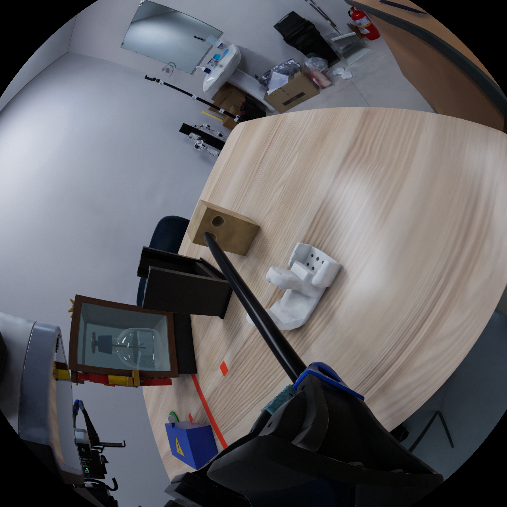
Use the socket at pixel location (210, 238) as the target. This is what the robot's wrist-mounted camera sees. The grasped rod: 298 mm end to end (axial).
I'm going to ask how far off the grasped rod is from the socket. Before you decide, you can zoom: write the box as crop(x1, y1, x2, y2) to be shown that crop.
crop(140, 170, 240, 270)
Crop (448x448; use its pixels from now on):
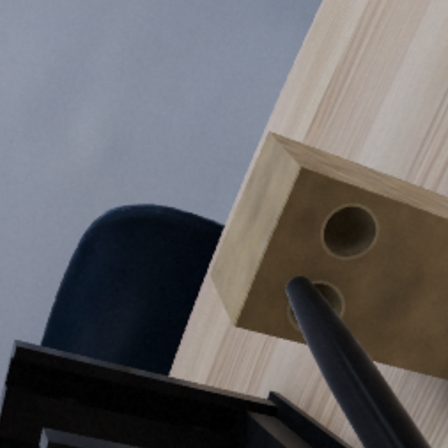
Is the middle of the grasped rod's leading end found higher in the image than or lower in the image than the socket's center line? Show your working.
Leading end at (297, 285), socket at (316, 308)
Gap along the axis ≈ 15.9 mm
Pushed straight in, it lands at (283, 263)
Its miss has a component of 51.1 px up in the image
Scale that way ≈ 3.08 px/mm
Offset = 51.1 / 3.08 = 16.6 mm
So: higher
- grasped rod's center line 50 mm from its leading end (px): (352, 374)
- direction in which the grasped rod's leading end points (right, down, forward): [-0.43, -0.48, 0.76]
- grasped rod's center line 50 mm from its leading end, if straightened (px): (355, 375)
